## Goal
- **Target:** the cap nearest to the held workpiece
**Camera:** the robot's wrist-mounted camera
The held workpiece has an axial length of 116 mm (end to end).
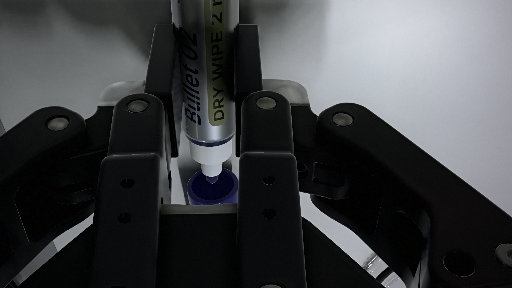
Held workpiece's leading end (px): x=212, y=184
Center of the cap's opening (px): x=212, y=184
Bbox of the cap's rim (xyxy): [191, 170, 234, 200]
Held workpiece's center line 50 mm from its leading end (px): x=208, y=67
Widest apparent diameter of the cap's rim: 43 px
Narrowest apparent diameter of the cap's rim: 30 px
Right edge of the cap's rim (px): x=234, y=181
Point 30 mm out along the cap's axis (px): x=203, y=120
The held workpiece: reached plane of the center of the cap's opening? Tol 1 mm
Yes
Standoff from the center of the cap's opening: 0.07 cm
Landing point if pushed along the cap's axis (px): x=212, y=185
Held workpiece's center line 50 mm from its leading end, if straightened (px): x=196, y=68
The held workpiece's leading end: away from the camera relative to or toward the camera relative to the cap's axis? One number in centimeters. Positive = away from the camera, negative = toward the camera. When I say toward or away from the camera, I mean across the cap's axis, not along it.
-0.04
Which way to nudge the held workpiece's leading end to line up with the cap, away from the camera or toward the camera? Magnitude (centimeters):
Away, 0.04 cm
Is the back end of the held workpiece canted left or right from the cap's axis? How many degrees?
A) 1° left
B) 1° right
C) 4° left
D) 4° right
D
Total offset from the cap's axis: 0.04 cm
